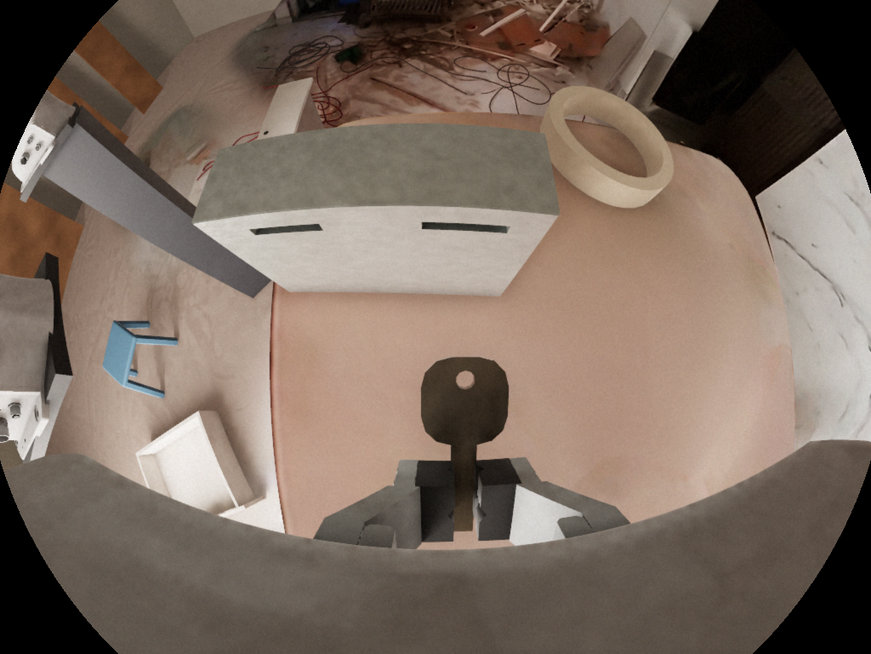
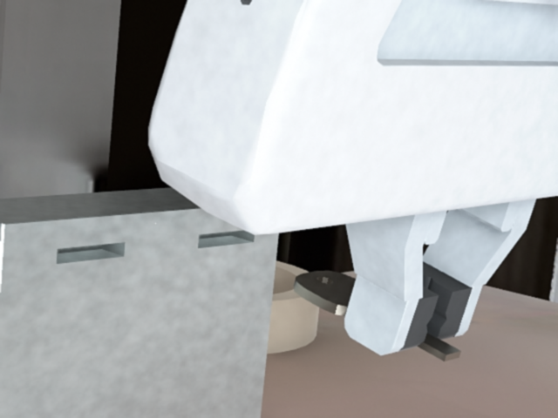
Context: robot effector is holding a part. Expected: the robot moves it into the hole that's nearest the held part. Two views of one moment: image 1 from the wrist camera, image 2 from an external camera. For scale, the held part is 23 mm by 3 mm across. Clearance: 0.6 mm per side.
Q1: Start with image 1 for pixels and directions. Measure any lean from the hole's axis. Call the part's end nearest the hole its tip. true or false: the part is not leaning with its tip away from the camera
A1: true
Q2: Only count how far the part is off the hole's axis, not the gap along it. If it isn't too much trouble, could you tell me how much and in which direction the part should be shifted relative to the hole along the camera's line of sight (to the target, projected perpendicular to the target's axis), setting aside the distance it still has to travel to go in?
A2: 4 mm toward the camera
